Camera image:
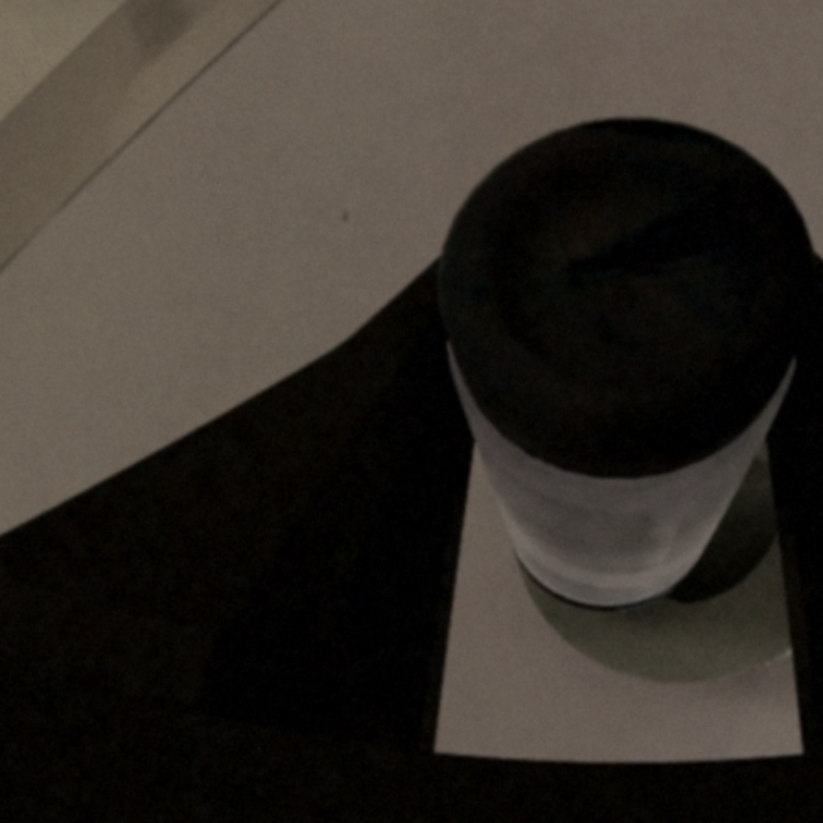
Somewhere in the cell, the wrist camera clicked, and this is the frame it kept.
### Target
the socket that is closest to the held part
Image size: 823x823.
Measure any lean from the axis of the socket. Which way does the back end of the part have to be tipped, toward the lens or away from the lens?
Away from the lens
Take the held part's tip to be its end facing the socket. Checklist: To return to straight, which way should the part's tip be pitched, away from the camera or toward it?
The tip should be pitched 12° toward the camera.
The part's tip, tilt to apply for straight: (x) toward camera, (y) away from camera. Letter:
x
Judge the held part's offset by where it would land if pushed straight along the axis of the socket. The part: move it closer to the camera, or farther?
Closer
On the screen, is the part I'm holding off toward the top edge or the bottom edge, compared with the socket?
bottom
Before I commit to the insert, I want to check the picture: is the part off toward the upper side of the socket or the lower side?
It's off toward the lower side in the picture.
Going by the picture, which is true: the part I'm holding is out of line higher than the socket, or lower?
lower
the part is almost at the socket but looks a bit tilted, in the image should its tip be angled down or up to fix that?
its tip should be angled up.
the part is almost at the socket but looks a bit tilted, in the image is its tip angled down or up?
its tip is angled down.
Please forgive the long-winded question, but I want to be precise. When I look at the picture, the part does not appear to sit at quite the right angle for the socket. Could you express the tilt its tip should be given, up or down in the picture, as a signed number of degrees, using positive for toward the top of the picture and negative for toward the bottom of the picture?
+10°
